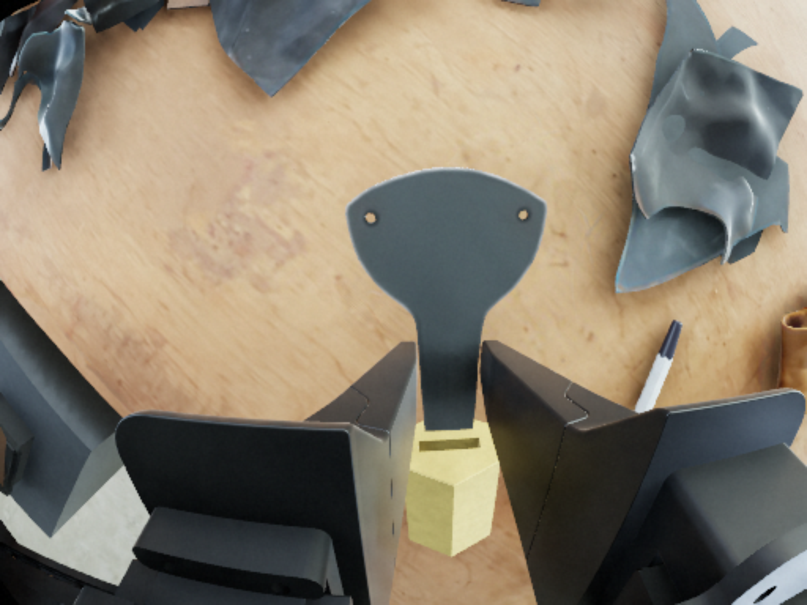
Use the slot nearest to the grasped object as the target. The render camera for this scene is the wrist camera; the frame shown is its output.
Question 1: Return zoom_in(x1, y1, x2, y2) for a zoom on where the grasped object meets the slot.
zoom_in(360, 260, 650, 550)
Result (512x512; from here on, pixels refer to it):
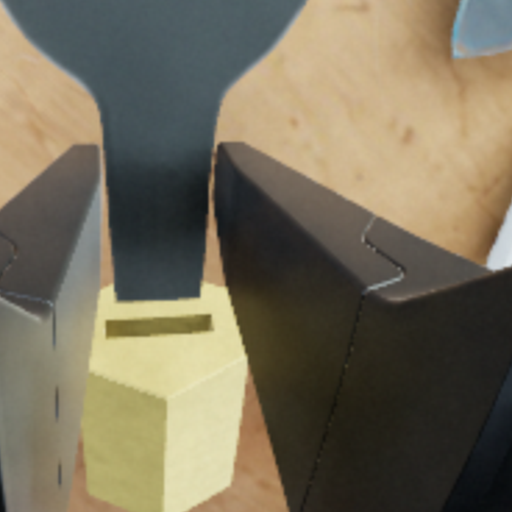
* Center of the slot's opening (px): (159, 326)
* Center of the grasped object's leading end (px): (157, 299)
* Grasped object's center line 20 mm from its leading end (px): (158, 196)
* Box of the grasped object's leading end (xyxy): [114, 294, 200, 302]
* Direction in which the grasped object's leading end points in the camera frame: [0.05, 0.94, 0.35]
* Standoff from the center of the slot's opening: 11.0 mm
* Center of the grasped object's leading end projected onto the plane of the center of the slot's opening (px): (157, 344)
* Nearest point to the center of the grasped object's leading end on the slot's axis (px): (159, 281)

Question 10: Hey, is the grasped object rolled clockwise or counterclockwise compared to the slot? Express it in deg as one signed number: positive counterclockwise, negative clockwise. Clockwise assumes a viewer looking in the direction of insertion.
-0.8

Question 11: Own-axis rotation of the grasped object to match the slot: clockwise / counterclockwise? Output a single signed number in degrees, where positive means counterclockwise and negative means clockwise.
0.8

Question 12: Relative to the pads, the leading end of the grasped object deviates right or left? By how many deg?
Right, 2.4°

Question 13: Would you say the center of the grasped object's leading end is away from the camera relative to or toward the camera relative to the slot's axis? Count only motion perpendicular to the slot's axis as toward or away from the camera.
Toward

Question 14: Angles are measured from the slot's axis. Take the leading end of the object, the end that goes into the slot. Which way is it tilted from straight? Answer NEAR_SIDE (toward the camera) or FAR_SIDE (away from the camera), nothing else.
NEAR_SIDE

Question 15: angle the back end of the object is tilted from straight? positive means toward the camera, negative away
-4.6°
